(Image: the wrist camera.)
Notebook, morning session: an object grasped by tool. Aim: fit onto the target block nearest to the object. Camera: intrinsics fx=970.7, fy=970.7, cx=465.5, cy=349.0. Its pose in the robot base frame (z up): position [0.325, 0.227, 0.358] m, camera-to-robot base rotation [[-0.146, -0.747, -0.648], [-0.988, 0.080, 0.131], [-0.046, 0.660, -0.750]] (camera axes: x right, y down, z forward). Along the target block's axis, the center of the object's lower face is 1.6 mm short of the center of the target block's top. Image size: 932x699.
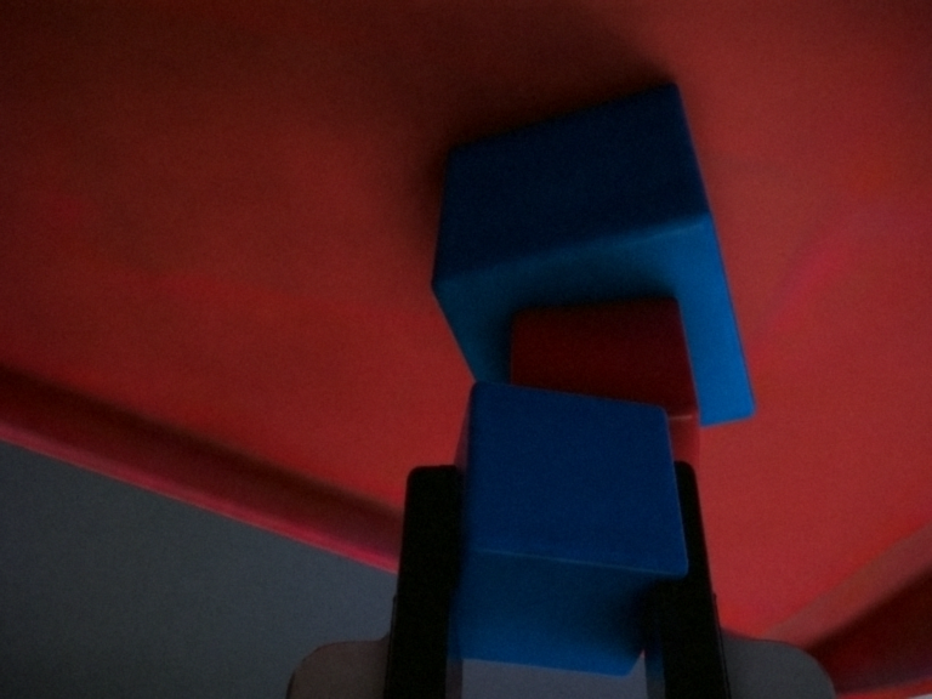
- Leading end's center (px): [549, 452]
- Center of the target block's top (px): [608, 480]
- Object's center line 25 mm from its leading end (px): [553, 591]
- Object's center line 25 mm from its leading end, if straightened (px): [552, 587]
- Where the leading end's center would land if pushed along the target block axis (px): [549, 444]
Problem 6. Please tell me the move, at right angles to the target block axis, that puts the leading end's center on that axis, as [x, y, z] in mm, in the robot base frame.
[-9.4, -8.8, 0.0]
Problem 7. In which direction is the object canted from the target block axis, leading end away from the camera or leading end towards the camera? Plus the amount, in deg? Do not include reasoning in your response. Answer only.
Towards, 3 degrees
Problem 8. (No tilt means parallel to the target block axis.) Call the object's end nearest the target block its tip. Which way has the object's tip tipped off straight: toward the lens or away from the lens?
Toward the lens, by 3°.
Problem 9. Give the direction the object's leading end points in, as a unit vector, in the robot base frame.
[0.04, 0.00, -1.00]
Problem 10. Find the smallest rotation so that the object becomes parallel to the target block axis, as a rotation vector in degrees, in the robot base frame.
[0, 3, 0]
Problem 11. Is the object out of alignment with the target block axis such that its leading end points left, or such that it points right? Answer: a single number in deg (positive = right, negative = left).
0
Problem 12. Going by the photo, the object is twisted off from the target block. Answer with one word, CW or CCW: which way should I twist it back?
CCW
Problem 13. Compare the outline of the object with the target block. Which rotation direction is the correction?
Counterclockwise
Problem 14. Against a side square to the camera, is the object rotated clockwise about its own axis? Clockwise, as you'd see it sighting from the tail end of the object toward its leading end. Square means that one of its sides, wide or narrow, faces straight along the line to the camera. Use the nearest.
Yes
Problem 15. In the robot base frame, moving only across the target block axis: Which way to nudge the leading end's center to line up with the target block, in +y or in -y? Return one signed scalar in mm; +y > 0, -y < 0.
-8.8
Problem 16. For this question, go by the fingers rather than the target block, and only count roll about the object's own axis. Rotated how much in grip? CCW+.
-13°
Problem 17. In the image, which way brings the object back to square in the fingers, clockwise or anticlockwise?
anticlockwise
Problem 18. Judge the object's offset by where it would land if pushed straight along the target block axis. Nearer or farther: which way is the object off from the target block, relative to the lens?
Nearer
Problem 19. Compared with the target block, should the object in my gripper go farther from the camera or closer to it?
It should go farther from the camera.
